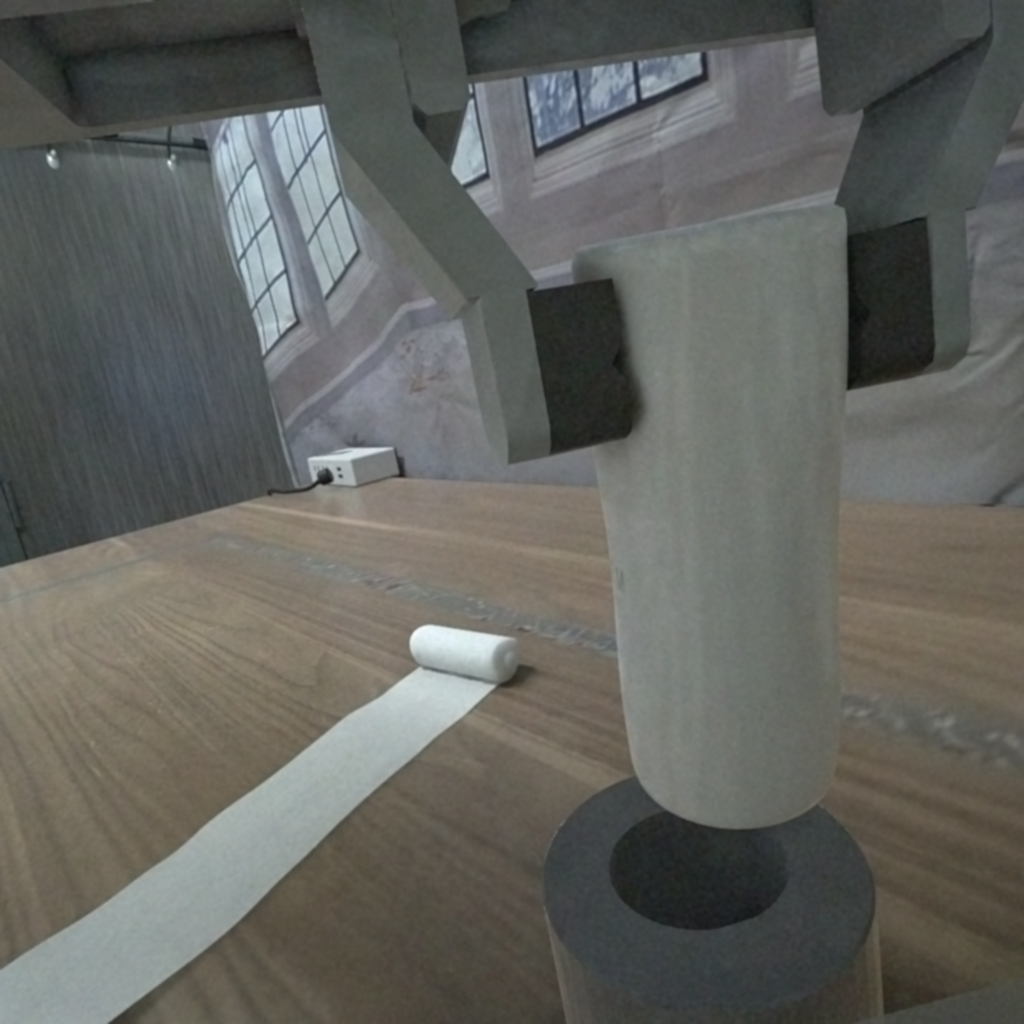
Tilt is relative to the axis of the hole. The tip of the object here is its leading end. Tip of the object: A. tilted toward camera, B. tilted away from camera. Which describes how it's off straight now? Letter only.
B

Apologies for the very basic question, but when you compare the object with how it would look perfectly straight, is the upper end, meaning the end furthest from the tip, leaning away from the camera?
No

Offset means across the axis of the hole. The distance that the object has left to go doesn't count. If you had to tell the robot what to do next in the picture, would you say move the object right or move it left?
I'd say move it left.

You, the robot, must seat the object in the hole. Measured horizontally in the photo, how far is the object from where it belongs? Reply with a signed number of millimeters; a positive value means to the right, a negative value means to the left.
+7.8 mm

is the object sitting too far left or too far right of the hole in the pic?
too far right

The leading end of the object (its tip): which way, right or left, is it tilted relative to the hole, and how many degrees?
Left, 2°

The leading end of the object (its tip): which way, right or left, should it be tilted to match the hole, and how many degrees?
Right, 2°

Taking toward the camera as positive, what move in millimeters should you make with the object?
-9.7 mm
